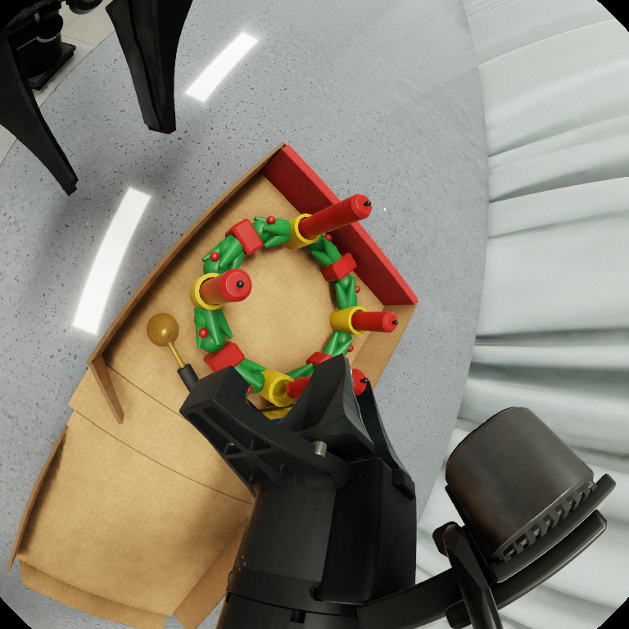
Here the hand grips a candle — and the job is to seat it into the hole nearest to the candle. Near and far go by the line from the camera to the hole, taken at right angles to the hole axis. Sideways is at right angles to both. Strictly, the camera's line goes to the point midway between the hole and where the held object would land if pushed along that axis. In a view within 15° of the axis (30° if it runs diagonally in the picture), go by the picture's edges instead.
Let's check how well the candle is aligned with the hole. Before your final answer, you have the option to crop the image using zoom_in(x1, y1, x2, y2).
zoom_in(230, 340, 330, 440)
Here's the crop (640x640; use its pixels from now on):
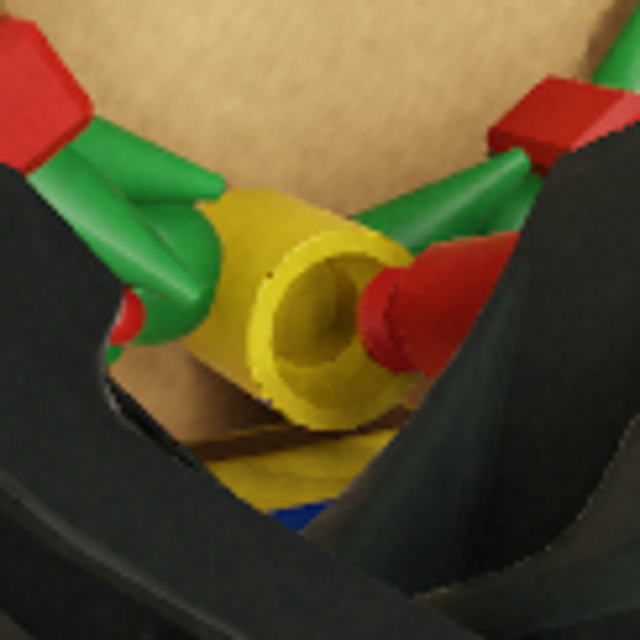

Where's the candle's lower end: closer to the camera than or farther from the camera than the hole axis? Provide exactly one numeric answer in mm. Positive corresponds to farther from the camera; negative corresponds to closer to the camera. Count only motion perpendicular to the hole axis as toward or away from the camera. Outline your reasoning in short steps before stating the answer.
Leading end at (391, 321), hole at (344, 331)
Gap along the axis ≈ 5.3 mm
Pushed straight in, it lands at (369, 310)
Its miss has a component of 12.7 px farther from the camera
Scale that way ≈ 7.52 px/mm
Offset = 12.7 / 7.52 = 1.7 mm
So: +1.7

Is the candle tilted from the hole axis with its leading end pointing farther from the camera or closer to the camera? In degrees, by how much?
Closer, 5 deg

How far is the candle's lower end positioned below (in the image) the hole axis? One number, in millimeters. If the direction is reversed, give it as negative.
-3.5

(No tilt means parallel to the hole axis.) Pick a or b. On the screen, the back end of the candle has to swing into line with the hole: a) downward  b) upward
a

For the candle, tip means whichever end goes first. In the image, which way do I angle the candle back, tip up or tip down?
Tip up

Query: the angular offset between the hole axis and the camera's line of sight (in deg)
30 deg

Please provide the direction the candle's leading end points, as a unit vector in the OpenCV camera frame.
[-0.72, 0.26, 0.65]

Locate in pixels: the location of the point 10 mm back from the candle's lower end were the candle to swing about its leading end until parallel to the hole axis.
(434, 342)
